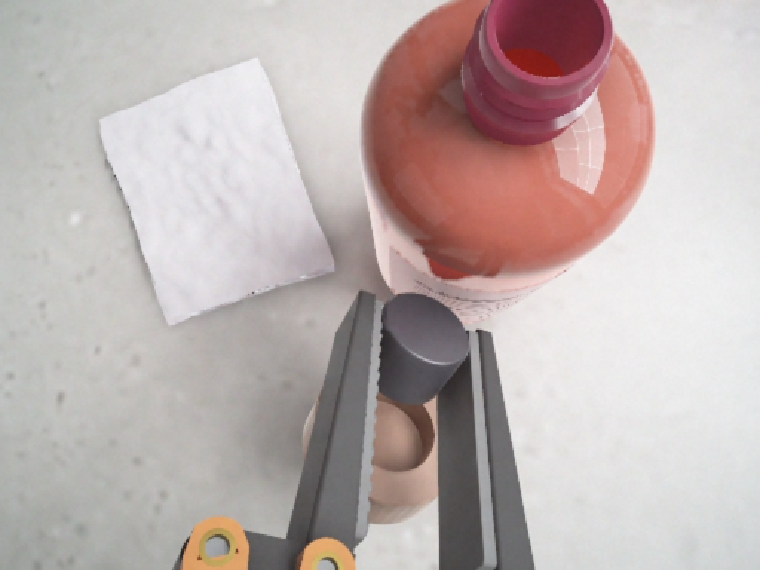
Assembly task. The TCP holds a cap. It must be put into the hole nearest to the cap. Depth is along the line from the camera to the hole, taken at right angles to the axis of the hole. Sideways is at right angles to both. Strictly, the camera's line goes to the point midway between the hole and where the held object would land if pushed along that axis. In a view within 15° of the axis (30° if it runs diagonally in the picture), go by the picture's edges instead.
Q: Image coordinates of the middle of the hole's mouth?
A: (391, 425)

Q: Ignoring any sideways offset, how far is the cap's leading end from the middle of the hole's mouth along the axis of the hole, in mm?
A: 26.1 mm

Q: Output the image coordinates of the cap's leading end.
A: (400, 367)

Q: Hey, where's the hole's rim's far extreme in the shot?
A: (412, 394)

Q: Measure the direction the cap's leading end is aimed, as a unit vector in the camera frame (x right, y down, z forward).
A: [-0.39, 0.69, 0.61]

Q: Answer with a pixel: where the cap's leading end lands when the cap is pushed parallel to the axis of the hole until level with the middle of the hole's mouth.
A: (371, 409)

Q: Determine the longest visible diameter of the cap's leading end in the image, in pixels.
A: 91

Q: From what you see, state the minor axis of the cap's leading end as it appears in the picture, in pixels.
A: 63

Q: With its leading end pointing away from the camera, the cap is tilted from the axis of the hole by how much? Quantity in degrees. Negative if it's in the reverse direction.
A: -7.9

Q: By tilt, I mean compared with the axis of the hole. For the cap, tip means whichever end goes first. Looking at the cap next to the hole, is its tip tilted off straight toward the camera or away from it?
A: Its tip is tilted off toward the camera.

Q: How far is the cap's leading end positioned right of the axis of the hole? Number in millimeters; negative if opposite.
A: -8.1

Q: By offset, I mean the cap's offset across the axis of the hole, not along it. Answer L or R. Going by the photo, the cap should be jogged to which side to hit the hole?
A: R

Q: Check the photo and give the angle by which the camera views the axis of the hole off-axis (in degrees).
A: 33.5

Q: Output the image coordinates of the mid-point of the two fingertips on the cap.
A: (412, 340)

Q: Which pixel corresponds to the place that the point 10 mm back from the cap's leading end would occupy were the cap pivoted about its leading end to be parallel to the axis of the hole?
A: (412, 348)
